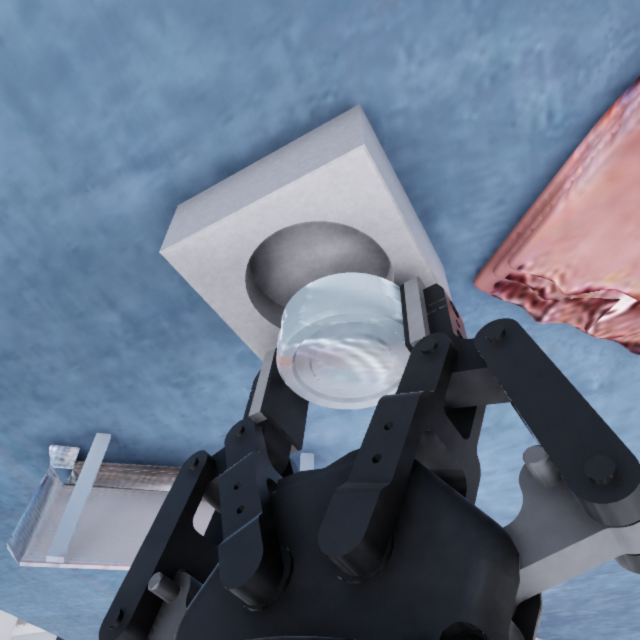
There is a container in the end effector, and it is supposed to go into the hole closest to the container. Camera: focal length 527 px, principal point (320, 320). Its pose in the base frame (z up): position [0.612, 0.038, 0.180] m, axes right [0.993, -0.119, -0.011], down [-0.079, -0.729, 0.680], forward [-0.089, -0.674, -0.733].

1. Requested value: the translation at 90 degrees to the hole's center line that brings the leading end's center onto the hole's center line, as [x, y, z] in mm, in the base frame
[-9.0, 17.6, 0.0]
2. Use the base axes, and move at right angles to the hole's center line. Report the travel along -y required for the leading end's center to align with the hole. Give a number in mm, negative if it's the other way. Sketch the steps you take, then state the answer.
Move right ≈ -10.6 mm, along [1.00, -0.09, 0.00]
Move to the far side ≈ -16.7 mm, along [-0.09, -1.00, 0.00]
y: -10.6 × -0.09 + -16.7 × -1.0 = 17.7 mm
So: -17.7
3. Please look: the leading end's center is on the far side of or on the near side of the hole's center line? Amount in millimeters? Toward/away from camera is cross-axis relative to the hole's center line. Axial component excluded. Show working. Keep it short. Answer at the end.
Leading end at (348, 322), hole at (319, 284)
Gap along the axis ≈ 2.2 mm
Pushed straight in, it lands at (348, 318)
Its miss has a component of 33.9 px to the far side
Scale that way ≈ 2.03 px/mm
Offset = 33.9 / 2.03 = 16.7 mm
So: 16.7 mm to the far side
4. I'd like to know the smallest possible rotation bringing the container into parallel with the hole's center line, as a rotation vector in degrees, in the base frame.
[-1, -1, 0]
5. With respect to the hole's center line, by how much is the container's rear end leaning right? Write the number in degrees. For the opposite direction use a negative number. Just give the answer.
1
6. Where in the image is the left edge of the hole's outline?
(245, 286)
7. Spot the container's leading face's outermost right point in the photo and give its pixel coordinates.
(414, 320)
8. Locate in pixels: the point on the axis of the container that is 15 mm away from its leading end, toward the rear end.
(350, 351)
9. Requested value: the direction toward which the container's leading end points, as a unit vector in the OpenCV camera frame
[-0.02, -0.69, 0.73]
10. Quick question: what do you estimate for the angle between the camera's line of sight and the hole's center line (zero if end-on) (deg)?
39
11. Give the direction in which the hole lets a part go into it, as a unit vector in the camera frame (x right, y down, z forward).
[0.01, -0.68, 0.73]
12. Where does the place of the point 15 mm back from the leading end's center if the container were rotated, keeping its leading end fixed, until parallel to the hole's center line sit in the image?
(349, 350)
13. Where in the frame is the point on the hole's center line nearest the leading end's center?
(319, 288)
